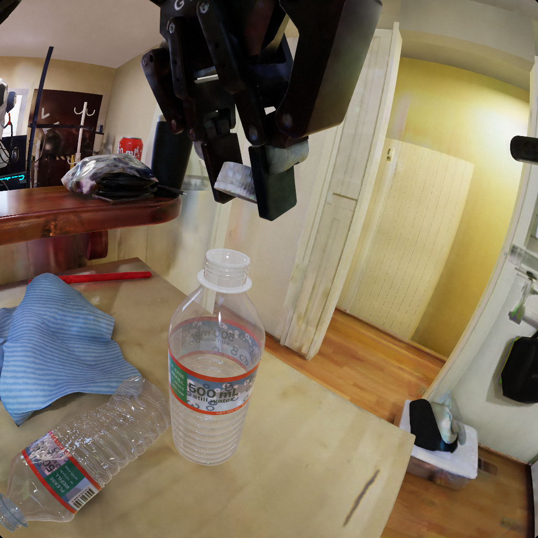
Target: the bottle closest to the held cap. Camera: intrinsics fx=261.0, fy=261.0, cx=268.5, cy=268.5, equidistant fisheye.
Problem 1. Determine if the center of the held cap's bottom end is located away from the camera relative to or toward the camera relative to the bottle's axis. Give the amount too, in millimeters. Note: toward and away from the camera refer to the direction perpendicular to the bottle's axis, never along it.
away, 2 mm

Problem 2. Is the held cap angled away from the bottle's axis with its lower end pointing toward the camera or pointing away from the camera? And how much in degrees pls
toward, 10.4°

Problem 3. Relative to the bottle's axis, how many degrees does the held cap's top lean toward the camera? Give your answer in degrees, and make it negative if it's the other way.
-10.4

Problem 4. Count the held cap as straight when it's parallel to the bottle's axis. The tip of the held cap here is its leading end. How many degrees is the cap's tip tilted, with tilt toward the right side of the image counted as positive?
-9.3°

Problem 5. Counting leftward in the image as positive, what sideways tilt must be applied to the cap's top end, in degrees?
9.3°
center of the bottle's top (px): (228, 256)
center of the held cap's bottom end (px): (240, 197)
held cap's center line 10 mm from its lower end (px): (247, 179)
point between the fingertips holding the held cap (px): (253, 203)
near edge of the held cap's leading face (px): (241, 195)
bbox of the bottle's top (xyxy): [206, 248, 250, 265]
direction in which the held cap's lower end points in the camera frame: [-0.35, 0.92, 0.16]
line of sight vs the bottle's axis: 69.8°

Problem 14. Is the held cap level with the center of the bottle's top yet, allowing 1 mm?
no
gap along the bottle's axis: 33 mm
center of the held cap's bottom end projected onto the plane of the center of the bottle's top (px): (229, 255)
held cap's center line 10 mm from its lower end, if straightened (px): (244, 178)
